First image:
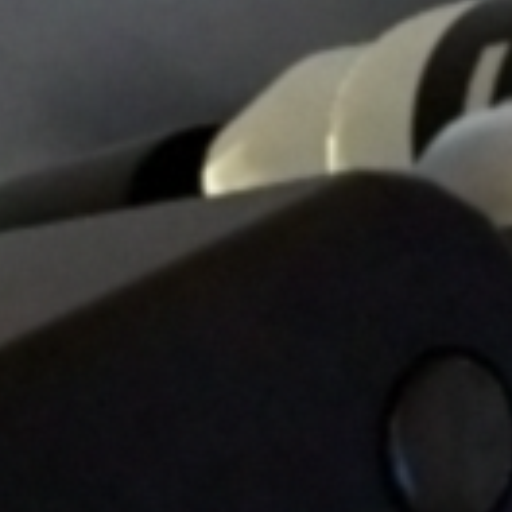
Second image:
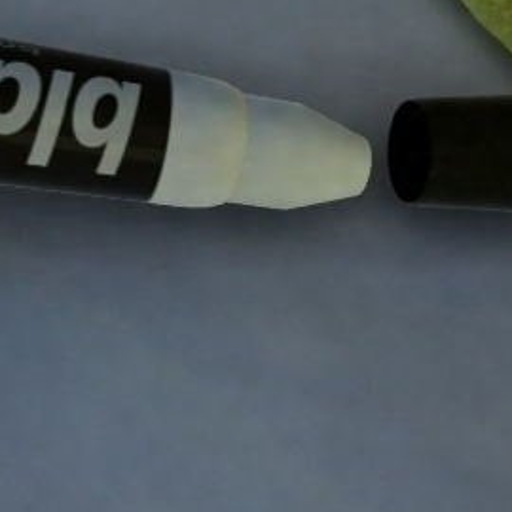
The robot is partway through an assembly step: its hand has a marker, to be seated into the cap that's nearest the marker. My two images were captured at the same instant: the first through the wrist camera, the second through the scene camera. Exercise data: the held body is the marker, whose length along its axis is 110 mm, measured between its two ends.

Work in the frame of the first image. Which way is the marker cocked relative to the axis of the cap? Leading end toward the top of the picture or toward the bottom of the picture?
up
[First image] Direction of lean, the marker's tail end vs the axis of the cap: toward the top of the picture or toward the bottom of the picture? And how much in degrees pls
8° down
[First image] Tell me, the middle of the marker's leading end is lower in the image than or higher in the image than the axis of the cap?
higher
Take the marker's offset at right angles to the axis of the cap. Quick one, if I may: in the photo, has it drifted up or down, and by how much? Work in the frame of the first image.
Up, 2.5 mm
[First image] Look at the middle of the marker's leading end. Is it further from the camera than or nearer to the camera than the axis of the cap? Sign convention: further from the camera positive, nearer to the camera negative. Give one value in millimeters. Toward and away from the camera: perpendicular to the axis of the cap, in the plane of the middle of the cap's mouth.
-1.6
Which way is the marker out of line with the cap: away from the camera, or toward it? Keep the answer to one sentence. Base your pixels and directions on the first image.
It is out of line toward the camera.
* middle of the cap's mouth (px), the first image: (221,236)
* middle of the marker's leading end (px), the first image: (257,180)
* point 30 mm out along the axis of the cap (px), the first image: (484,137)
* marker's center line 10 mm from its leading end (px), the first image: (347,168)
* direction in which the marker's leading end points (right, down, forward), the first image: [-0.61, 0.23, 0.76]
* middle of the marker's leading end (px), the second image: (359,166)
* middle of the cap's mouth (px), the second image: (409,151)
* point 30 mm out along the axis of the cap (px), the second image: (204,148)
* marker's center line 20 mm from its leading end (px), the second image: (219,145)
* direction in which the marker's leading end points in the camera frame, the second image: [0.92, 0.14, 0.37]
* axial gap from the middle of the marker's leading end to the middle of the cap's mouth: 8.6 mm
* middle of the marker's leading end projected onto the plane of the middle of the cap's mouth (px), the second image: (415,167)
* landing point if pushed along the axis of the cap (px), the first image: (189,207)
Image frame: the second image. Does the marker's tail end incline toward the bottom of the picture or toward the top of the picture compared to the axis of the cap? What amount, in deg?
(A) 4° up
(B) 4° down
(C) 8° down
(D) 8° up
D
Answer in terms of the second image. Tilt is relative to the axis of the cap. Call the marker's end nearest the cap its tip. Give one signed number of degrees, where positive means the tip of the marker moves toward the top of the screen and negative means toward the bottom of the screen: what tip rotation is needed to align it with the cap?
8
